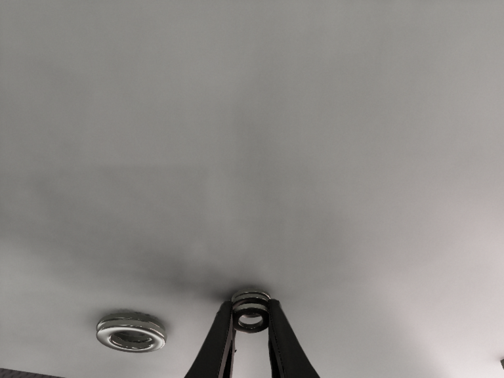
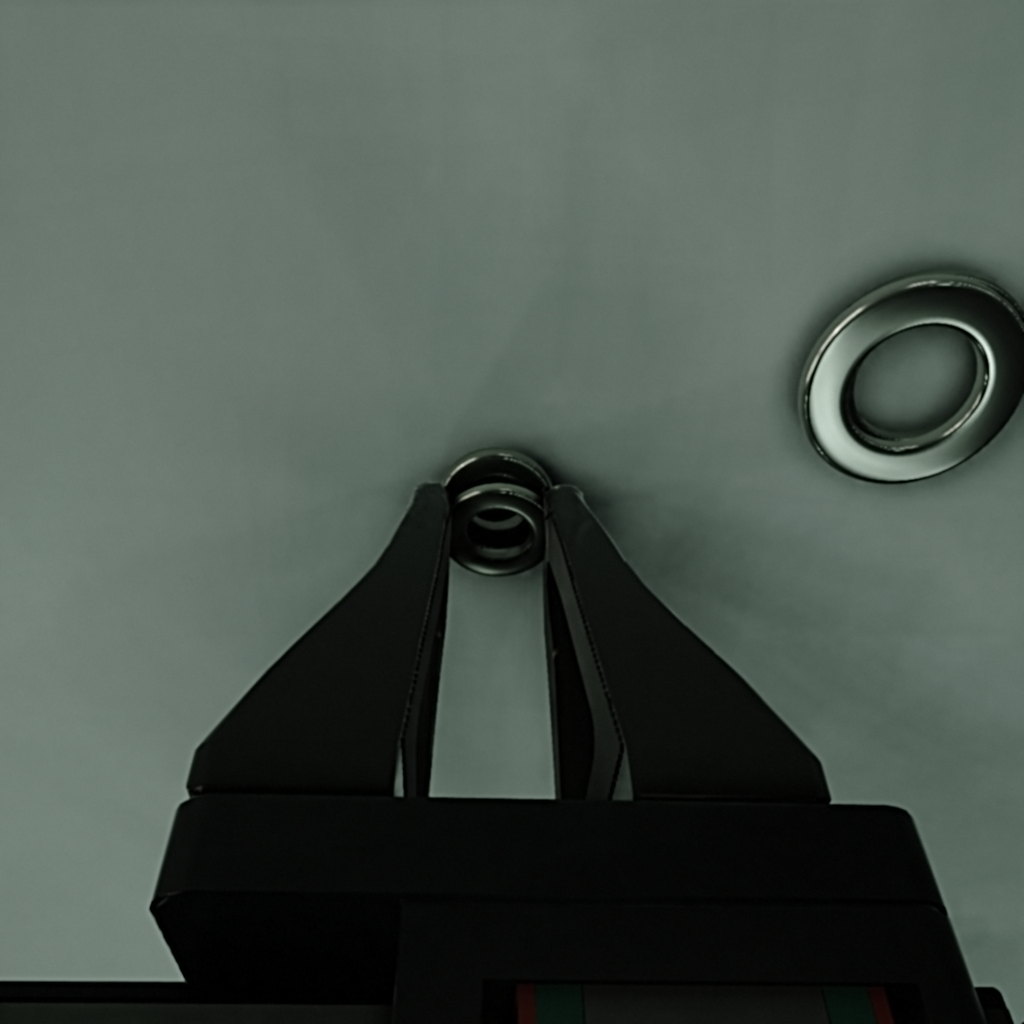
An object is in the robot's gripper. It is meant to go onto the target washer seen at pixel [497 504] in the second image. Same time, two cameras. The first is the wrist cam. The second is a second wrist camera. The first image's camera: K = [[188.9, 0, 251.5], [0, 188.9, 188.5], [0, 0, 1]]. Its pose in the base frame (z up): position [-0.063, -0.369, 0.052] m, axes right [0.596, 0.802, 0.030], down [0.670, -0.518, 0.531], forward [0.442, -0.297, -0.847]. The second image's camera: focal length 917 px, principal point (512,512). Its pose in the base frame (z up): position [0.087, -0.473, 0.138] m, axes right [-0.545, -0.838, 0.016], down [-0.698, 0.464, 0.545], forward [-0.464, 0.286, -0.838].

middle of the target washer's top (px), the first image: (251,308)
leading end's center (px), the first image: (250,316)
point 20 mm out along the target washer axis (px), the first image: (252,362)
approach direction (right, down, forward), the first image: [-0.03, -0.53, 0.85]
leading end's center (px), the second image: (498,528)
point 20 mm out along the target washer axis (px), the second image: (497,574)
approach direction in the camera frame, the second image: [-0.02, -0.55, 0.84]
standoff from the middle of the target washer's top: 4.4 mm
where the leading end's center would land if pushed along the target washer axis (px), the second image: (498,513)
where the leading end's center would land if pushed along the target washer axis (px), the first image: (250,306)
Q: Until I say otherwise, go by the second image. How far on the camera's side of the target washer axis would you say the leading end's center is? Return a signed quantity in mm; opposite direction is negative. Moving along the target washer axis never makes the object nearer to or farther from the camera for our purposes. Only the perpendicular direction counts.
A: -1.9
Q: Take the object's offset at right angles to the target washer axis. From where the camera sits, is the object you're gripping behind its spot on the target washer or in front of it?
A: Behind
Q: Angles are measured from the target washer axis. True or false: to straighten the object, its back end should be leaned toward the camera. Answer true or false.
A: true
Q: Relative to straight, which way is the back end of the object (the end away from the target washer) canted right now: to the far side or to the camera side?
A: Far side
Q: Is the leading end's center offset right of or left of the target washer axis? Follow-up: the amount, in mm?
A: right, 0.2 mm
